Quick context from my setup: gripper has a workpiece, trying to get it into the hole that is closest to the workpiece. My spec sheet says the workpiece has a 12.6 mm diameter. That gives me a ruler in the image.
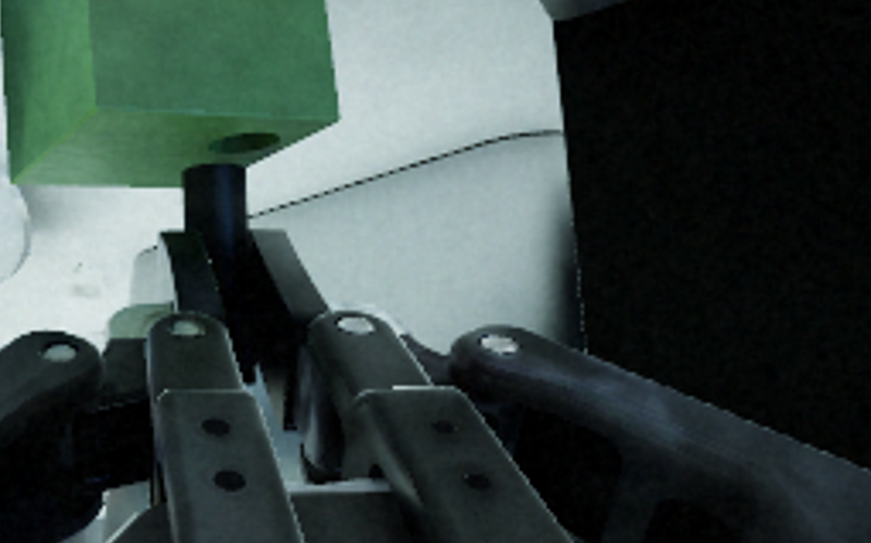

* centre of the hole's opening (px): [243, 143]
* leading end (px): [213, 170]
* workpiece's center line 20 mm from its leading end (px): [217, 270]
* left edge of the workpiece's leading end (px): [181, 172]
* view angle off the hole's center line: 75°
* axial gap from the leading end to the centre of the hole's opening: 3.3 mm
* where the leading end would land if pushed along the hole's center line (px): [211, 154]
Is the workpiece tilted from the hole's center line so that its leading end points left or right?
right
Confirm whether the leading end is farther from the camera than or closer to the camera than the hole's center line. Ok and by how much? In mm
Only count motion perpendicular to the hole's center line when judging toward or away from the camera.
Unclear from this view: probably between 2.0 mm closer and 8.0 mm farther. A closer look or another angle would help.
